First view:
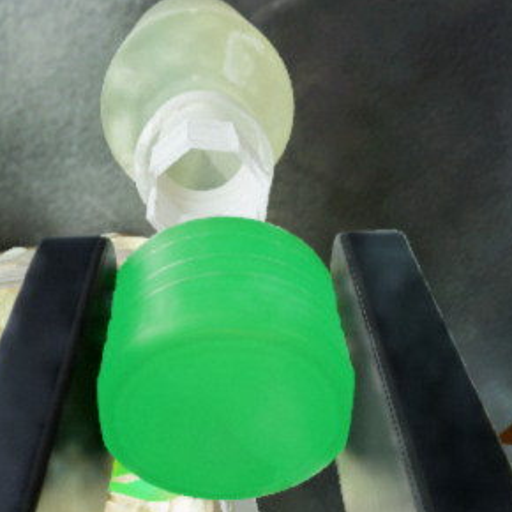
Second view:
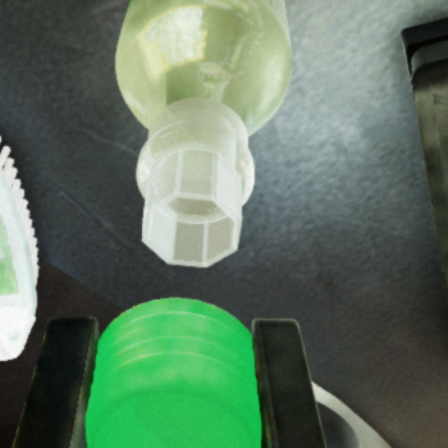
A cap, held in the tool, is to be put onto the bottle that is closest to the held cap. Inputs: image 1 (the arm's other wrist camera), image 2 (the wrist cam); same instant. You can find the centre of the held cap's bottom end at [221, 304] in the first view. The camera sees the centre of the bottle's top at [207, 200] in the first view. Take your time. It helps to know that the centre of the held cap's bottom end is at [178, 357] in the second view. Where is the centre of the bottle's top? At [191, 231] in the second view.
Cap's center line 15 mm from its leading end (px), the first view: [226, 400]
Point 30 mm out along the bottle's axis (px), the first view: [217, 286]
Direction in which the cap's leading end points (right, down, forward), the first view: [-0.01, -0.57, 0.82]
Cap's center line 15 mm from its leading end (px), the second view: [173, 434]
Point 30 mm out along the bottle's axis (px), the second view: [181, 357]
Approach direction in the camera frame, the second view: [0.06, -0.58, 0.81]
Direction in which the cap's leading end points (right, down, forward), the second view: [0.03, -0.44, 0.90]
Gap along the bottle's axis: 31.2 mm
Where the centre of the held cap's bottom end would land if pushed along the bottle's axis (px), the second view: [188, 224]
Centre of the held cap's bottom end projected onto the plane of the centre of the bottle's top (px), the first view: [210, 210]
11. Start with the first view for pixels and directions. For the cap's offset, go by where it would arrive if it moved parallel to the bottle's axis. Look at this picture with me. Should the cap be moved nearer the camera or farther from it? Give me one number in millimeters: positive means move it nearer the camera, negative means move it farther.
+1.7 mm
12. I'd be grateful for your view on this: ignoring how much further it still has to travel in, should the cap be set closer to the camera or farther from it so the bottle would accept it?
closer
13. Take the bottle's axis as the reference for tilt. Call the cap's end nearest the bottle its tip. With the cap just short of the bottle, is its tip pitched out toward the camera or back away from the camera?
Out toward the camera
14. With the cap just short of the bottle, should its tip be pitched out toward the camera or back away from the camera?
Back away from the camera
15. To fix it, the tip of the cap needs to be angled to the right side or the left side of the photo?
It needs to be angled to the left side.
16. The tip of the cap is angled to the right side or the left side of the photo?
It is angled to the right side.
